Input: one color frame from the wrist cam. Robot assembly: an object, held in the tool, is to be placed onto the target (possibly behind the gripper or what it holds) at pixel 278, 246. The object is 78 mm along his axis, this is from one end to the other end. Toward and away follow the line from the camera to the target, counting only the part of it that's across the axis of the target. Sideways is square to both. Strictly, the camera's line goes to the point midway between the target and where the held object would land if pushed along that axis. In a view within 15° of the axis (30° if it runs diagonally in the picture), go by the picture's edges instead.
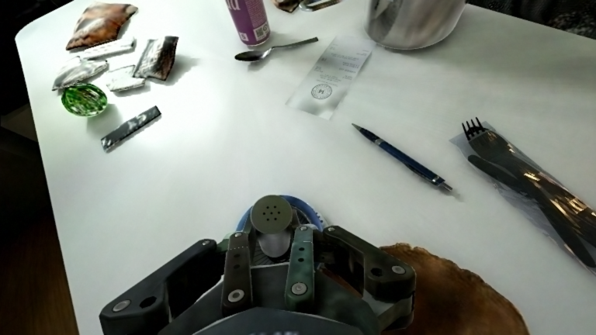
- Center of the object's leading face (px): (275, 241)
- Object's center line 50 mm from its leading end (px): (273, 225)
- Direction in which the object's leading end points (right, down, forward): [-0.06, 0.57, 0.82]
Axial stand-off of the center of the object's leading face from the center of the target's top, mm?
Can't tell exactly from nearly end-on: about 0 to 20 mm. A look from the side would help.
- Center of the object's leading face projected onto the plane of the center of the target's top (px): (276, 242)
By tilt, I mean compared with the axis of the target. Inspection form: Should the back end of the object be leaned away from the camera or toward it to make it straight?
The back end should be leaned 8° away from the camera.
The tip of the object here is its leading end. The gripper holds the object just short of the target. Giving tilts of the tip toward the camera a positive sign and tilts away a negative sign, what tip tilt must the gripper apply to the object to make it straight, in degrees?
+8°
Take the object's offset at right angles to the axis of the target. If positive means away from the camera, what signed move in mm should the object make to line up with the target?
-4.1 mm
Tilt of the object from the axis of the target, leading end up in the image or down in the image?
Down
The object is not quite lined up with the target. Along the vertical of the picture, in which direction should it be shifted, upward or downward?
Downward
